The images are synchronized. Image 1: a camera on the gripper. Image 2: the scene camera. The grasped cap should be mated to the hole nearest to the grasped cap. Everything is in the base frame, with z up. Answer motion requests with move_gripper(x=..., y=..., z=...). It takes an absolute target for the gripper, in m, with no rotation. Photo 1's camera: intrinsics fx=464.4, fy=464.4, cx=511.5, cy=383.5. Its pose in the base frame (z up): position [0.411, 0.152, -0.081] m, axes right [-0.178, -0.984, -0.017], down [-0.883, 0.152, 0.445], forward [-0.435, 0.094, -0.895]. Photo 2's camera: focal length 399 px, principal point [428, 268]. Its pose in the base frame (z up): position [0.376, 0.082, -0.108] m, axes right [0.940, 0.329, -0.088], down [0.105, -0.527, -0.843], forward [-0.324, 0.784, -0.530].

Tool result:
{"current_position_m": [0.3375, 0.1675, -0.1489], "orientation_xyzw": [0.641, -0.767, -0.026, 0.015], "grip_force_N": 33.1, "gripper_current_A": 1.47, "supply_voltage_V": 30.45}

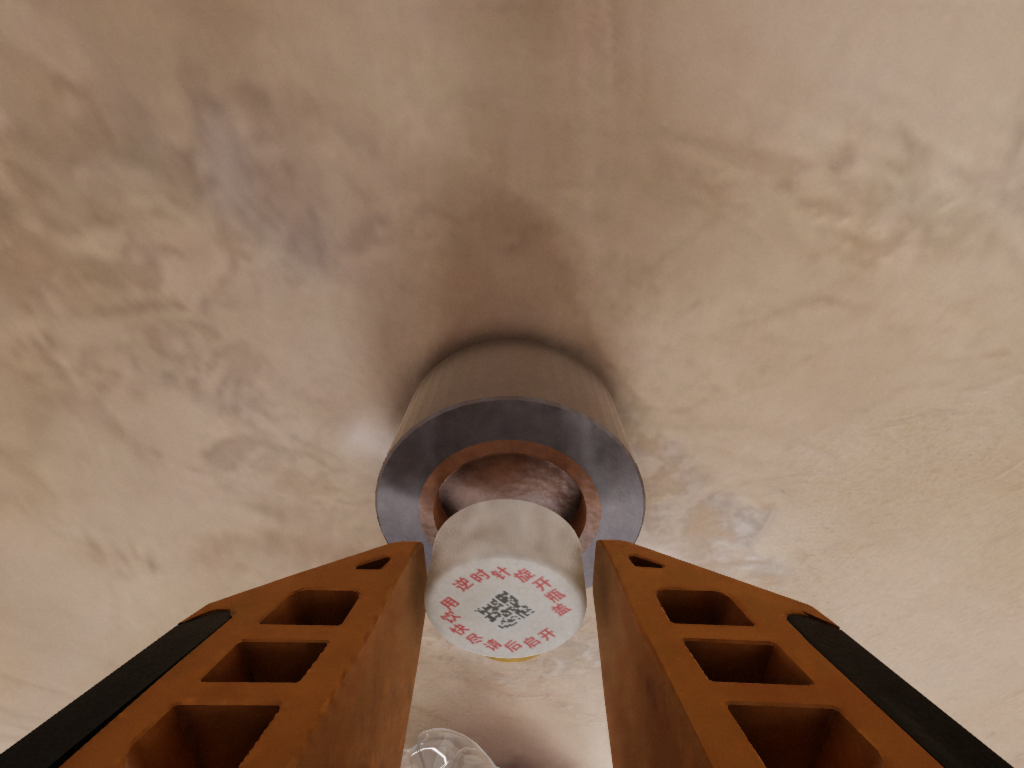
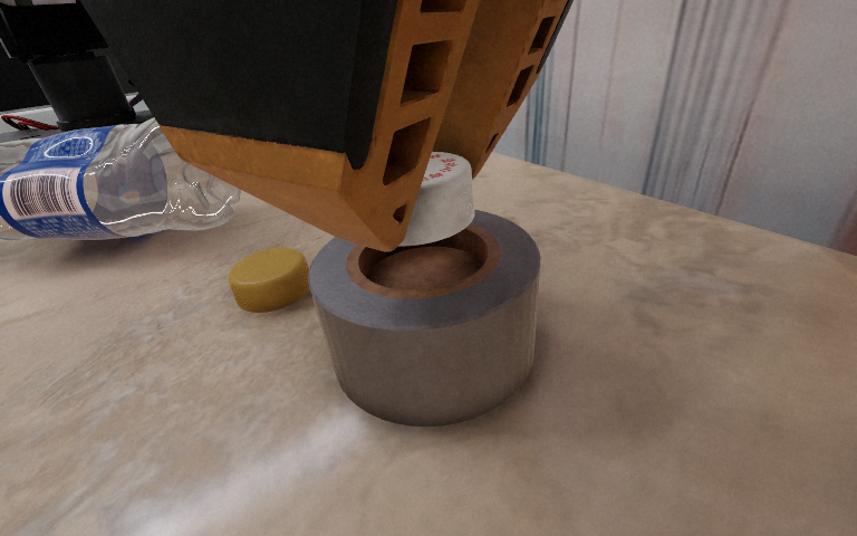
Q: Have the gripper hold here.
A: move_gripper(x=0.3375, y=0.1675, z=-0.1489)
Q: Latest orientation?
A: [0.641, -0.767, -0.026, 0.015]
